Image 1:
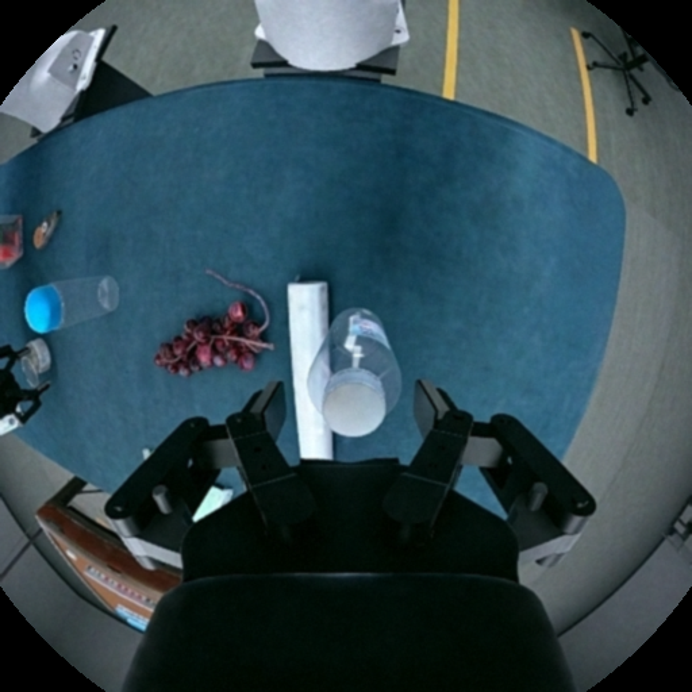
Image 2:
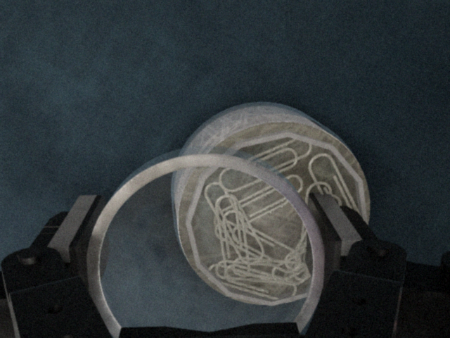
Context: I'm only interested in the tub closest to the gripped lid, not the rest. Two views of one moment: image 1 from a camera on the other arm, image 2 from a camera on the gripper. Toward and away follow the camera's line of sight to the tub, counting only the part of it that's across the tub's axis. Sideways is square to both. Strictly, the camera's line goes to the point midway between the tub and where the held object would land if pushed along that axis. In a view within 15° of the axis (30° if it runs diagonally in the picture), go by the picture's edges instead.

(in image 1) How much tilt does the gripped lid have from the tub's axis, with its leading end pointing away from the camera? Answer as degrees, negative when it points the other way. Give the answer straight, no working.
-2
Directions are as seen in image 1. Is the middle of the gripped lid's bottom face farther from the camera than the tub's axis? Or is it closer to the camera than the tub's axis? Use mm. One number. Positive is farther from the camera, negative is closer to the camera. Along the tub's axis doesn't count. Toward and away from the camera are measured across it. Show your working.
Image 1: leading end at (34, 369), tub at (31, 359)
Image 2: leading end at (206, 253), tub at (279, 223)
Let g be the gap along the axis, d the offset away from image 1's camera, and s the offset downward in image 1
s ≈ 19.8 mm
In image 1 it looks 0.8 mm out along the axis: 0.9 g + 0.43 d - 0.01 s = 0.8
In image 2 it looks -3.2 mm out along the axis: 0.45 g - 0.62 d - 0.64 s = -3.2
Solving: g = 6.2 mm, d = -10.7 mm
Answer: -10.7
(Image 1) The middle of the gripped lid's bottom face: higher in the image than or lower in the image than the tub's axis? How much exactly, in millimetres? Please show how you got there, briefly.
Leading end at (34, 369), tub at (31, 359)
Gap along the axis ≈ 6.2 mm
Pushed straight on, it lands at (36, 368)
Its miss has a component of 11.0 px down in the image
Scale that way ≈ 0.55 px/mm
Offset = 11.0 / 0.55 = 20.0 mm
Answer: 20.0 mm lower
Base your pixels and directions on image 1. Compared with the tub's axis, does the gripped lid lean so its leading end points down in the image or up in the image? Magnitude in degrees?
6 degrees up
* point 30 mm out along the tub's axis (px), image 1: (19, 364)
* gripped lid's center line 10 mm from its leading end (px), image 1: (30, 372)
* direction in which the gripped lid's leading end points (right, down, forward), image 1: [0.03, -0.38, 0.92]
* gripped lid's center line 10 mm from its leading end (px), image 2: (207, 268)
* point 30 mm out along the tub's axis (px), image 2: (309, 273)
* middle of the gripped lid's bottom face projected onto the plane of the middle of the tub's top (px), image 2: (204, 244)
